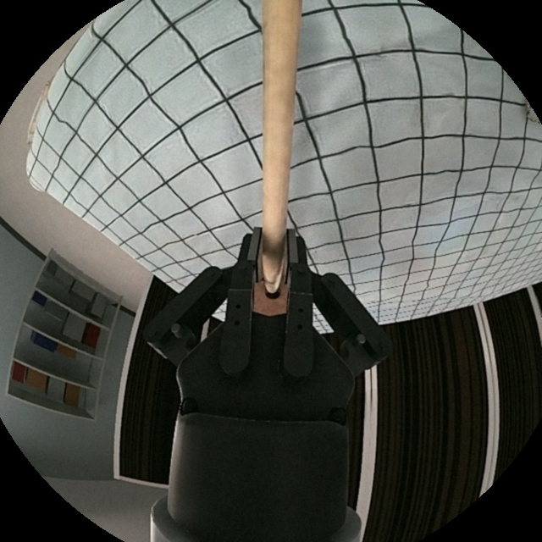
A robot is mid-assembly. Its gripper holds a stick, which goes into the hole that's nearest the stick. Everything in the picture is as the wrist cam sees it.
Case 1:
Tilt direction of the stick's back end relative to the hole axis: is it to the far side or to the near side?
Far side
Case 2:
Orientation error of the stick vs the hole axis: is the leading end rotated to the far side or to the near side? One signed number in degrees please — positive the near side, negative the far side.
4
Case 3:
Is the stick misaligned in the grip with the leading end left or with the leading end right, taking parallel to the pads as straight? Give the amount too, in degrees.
0 deg
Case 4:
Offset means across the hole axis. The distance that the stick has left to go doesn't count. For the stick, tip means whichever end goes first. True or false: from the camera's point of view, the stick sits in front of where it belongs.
False
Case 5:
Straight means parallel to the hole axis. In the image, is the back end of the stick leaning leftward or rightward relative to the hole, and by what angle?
Rightward, 2°
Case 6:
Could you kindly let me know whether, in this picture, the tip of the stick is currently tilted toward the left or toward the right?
The tip is tilted toward the left.
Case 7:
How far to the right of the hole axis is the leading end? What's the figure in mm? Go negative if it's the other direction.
-0.7
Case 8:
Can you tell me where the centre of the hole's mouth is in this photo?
(272, 291)
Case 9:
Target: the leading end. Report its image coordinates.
(272, 288)
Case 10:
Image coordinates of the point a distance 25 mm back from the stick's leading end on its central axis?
(272, 274)
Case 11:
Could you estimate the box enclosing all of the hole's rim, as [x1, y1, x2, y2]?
[264, 284, 281, 299]
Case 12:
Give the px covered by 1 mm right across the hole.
1.0
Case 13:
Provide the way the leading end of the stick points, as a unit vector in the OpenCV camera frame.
[-0.02, 0.59, 0.80]
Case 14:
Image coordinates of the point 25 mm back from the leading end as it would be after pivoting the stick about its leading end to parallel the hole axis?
(271, 275)
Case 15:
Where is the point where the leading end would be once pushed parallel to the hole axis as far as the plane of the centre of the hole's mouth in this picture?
(272, 289)
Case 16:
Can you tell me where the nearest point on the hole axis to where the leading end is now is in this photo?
(272, 290)
